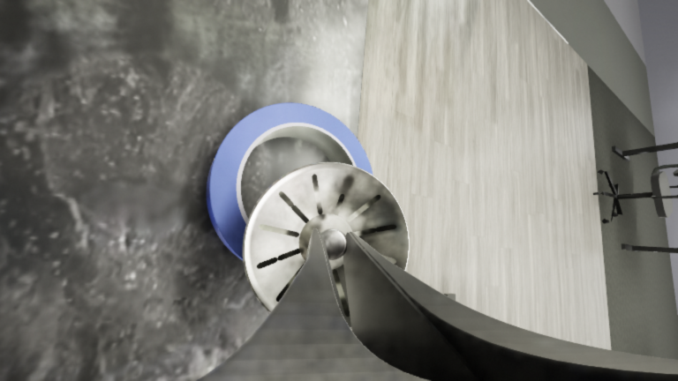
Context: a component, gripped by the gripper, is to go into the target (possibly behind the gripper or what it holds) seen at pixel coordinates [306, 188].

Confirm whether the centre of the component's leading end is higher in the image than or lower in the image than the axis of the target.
lower

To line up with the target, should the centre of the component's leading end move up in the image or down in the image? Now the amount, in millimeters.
31.2 mm up

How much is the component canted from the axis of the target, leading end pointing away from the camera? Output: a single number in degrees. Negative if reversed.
19

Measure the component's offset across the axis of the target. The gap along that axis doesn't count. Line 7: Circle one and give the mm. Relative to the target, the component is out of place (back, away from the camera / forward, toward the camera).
Back, away from the camera, 2.7 mm

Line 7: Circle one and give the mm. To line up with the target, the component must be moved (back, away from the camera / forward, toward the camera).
Forward, toward the camera, 2.7 mm

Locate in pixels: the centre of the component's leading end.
(326, 240)

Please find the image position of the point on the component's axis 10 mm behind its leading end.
(329, 243)

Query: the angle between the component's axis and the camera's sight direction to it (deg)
12

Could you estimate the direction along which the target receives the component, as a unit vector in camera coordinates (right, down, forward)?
[-0.51, 0.10, 0.85]

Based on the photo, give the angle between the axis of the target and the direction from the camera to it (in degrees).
25

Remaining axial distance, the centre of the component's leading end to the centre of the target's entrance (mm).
16.1 mm

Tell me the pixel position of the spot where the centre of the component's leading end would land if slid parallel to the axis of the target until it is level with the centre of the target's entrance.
(313, 239)

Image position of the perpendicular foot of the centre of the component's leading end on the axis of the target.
(318, 184)
